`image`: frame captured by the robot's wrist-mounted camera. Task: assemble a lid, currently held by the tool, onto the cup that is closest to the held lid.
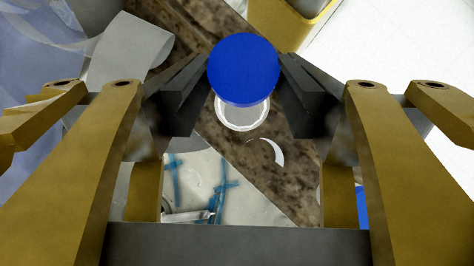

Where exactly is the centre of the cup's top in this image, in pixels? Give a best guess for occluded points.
(242, 103)

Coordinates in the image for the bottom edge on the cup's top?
(242, 128)

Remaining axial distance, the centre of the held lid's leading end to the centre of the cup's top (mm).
Unclear from nearly end-on: probably 12 to 28 mm. A side view would settle it.

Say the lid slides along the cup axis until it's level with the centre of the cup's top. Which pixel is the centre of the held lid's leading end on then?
(242, 83)

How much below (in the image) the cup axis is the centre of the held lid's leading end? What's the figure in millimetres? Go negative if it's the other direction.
-16.2
